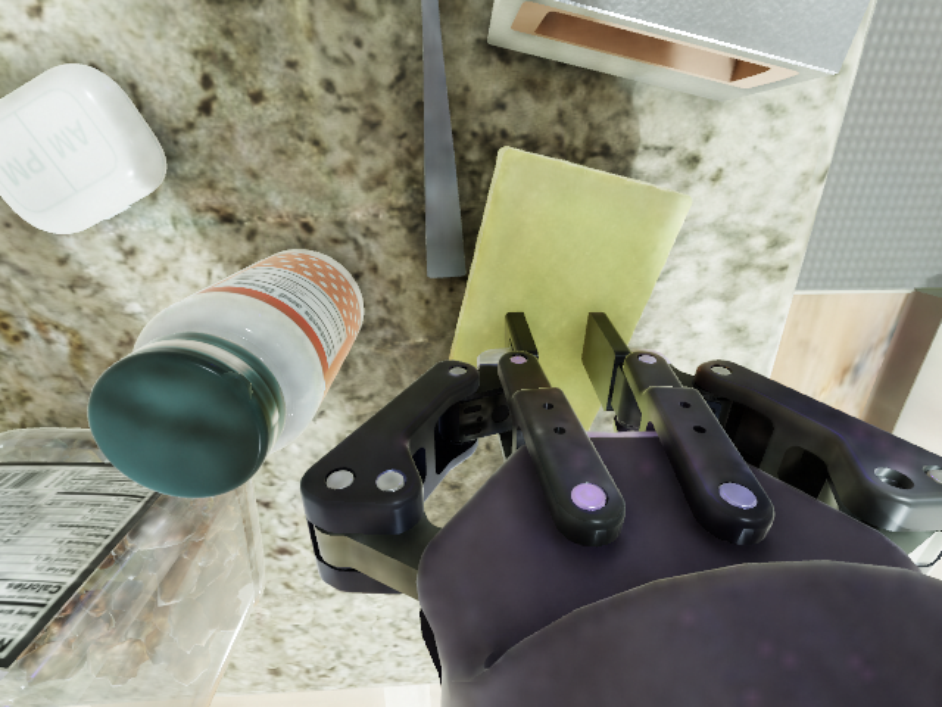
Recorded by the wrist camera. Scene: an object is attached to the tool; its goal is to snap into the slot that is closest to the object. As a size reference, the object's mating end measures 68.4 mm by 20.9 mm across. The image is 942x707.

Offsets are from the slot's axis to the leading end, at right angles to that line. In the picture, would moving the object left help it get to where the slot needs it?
No
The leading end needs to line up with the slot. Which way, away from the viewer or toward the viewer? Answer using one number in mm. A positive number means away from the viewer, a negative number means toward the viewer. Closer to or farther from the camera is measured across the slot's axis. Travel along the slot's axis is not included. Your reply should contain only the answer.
-4.6
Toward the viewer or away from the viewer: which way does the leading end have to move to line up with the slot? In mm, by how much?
4.6 mm toward
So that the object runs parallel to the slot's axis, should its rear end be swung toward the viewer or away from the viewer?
Toward
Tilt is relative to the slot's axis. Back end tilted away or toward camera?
away
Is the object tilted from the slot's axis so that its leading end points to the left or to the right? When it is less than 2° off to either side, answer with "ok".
Right
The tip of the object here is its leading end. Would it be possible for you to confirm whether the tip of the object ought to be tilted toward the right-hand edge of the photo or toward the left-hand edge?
It ought to be tilted toward the left-hand edge.
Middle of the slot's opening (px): (649, 50)
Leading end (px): (596, 169)
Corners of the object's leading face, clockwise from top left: (501, 143), (672, 188), (697, 197), (506, 147)
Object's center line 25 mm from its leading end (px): (572, 239)
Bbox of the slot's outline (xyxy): [533, 9, 775, 82]
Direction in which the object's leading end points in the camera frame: [0.23, -0.86, -0.46]
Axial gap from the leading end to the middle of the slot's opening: 35.5 mm
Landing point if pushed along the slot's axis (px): (629, 51)
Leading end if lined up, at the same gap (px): (613, 172)
